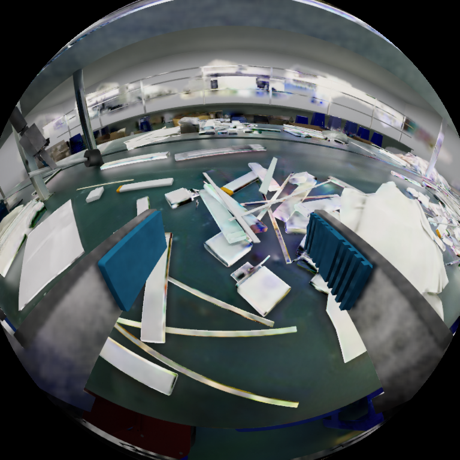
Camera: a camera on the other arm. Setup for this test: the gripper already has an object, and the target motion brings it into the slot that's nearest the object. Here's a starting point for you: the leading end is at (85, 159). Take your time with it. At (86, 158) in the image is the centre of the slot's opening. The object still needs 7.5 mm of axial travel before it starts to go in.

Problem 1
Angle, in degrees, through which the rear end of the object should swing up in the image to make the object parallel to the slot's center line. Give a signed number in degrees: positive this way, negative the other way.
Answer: 1
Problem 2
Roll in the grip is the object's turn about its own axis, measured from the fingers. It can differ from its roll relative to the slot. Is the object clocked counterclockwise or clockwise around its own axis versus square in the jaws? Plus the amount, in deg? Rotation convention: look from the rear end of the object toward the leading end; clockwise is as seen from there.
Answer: Hard to tell from this view: probably between 24° clockwise and 22° counterclockwise. I'd look again from closer, or from another side.
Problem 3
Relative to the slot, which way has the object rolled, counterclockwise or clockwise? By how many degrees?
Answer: Hard to tell from this view: probably between 27° clockwise and 20° counterclockwise. A closer look or another angle would help.
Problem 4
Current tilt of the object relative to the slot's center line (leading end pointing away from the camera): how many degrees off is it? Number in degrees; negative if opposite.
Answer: 3
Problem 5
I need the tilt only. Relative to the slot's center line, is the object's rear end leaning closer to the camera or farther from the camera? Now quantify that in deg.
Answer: 3° closer
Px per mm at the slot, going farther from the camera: 0.1
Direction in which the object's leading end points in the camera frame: [0.26, -0.42, 0.87]
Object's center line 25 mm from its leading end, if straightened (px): (79, 160)
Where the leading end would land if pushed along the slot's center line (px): (86, 158)
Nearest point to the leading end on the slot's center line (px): (85, 159)
